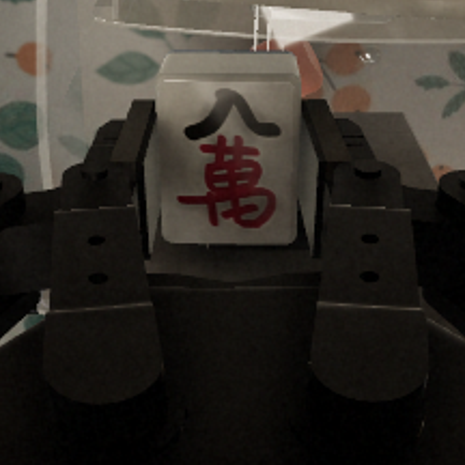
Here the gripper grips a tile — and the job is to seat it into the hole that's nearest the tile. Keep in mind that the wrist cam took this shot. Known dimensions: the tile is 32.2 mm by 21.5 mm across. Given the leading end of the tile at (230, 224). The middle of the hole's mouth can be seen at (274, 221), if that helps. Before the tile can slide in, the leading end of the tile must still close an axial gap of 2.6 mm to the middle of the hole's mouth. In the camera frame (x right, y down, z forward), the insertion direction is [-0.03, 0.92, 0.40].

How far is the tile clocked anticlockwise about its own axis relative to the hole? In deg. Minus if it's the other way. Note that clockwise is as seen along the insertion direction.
-2

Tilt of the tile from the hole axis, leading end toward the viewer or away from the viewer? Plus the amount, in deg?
toward, 7 deg

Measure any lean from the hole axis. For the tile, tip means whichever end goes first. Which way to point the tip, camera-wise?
Away from the camera.

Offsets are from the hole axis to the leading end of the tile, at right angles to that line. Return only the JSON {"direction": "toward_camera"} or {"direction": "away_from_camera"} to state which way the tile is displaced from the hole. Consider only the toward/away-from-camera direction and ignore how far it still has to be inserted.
{"direction": "toward_camera"}

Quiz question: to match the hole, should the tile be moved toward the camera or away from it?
Away from it
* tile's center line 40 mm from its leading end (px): (229, 73)
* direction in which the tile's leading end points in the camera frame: [0.00, 0.96, 0.28]
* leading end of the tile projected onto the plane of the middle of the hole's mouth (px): (230, 232)
